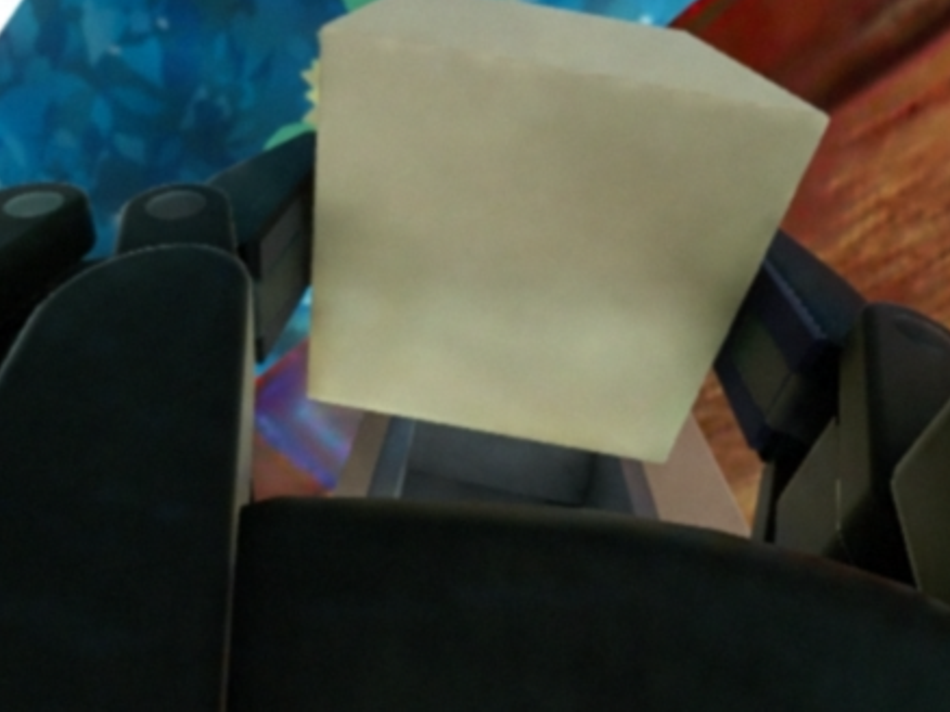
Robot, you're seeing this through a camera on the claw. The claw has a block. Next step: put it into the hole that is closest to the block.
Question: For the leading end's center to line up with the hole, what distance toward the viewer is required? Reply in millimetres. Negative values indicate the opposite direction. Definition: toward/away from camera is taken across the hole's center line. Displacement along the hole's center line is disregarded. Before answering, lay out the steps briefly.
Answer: Leading end at (492, 316), hole at (517, 469)
Gap along the axis ≈ 52.1 mm
Pushed straight in, it lands at (448, 508)
Its miss has a component of 59.8 px toward the viewer
Scale that way ≈ 3.04 px/mm
Offset = 59.8 / 3.04 = 19.7 mm
Answer: -19.7
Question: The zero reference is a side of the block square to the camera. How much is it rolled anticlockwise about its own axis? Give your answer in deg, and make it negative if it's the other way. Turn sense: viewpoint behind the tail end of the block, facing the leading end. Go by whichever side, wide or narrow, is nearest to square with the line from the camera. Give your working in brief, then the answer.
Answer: Across its leading end, its midline runs from (354, 291) to (630, 342)
Square to the camera, that would run from (358, 283) to (632, 352)
So it's rolled about 6° anticlockwise
Answer: 6
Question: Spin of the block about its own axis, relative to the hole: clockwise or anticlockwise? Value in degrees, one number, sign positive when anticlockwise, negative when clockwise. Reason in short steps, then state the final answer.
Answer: Across its leading end, its midline runs from (354, 291) to (630, 342)
Matched to the hole, that would run from (355, 289) to (631, 344)
So it's rolled about 1° anticlockwise
Answer: 1
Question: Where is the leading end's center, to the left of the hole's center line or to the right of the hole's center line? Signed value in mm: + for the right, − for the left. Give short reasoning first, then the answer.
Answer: Leading end at (492, 316), hole at (517, 469)
Gap along the axis ≈ 52.1 mm
Pushed straight in, it lands at (448, 508)
Its miss has a component of 58.0 px to the left
Scale that way ≈ 4.0 px/mm
Offset = 58.0 / 4.0 = 14.5 mm
Answer: -14.5
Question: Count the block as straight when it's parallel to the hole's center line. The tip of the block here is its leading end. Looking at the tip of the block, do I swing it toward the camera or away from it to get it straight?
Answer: Toward
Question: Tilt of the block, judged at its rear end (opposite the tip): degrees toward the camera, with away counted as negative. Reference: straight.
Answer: 11°
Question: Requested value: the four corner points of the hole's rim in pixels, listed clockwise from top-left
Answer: (423, 378), (608, 418), (660, 607), (382, 545)
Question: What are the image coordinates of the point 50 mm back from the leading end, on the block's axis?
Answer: (544, 90)
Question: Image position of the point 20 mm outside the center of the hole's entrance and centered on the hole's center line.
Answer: (534, 407)
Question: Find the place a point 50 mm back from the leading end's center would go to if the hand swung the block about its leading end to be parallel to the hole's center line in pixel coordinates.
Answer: (545, 82)
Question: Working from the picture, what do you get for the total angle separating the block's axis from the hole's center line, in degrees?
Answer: 11°
